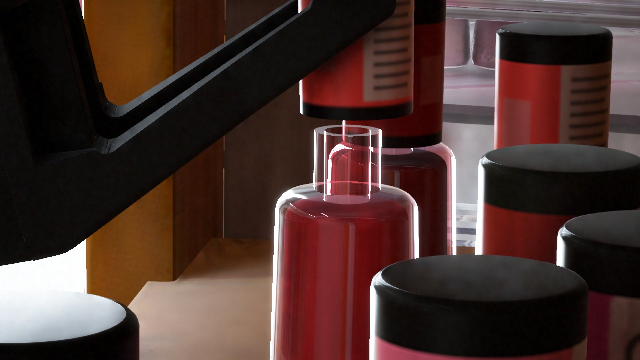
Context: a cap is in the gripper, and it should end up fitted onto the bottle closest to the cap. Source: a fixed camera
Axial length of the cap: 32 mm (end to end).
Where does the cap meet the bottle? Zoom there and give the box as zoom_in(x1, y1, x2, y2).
zoom_in(280, 0, 440, 160)
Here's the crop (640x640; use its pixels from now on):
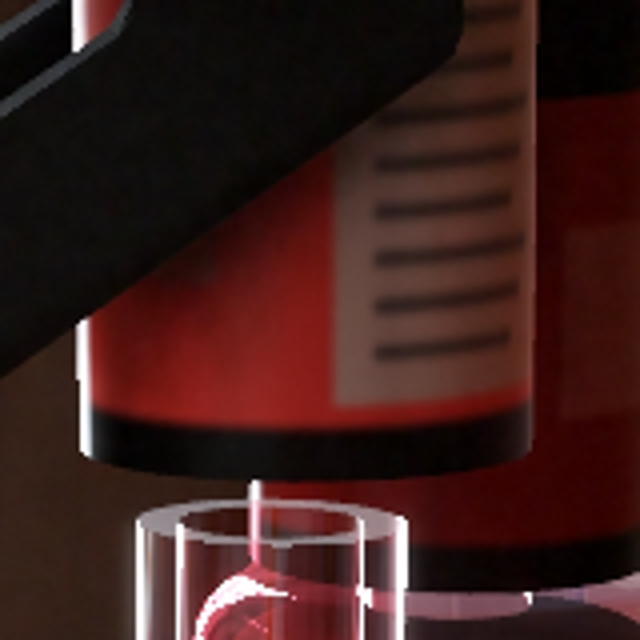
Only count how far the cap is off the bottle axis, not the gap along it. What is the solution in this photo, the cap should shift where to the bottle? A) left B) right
A
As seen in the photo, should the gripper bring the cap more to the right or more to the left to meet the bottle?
It should bring it more to the left.
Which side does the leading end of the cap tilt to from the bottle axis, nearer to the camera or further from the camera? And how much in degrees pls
1° nearer
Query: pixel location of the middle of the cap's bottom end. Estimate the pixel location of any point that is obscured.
x=306, y=446
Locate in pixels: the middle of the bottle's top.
x=271, y=522
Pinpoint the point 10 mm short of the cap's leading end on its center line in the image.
x=305, y=238
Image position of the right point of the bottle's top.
x=407, y=524
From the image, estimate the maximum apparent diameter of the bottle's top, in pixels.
272
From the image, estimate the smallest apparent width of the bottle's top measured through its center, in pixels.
47
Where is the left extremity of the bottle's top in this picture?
x=135, y=520
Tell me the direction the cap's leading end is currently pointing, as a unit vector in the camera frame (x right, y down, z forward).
[0.01, 0.98, 0.19]
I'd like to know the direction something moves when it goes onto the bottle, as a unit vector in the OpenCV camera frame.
[-0.01, 0.98, 0.20]
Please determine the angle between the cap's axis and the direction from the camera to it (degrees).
81
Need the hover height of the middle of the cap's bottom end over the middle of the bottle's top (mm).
4.3
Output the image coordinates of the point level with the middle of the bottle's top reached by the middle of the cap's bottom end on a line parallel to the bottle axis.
x=304, y=535
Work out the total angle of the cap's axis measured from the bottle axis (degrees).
1
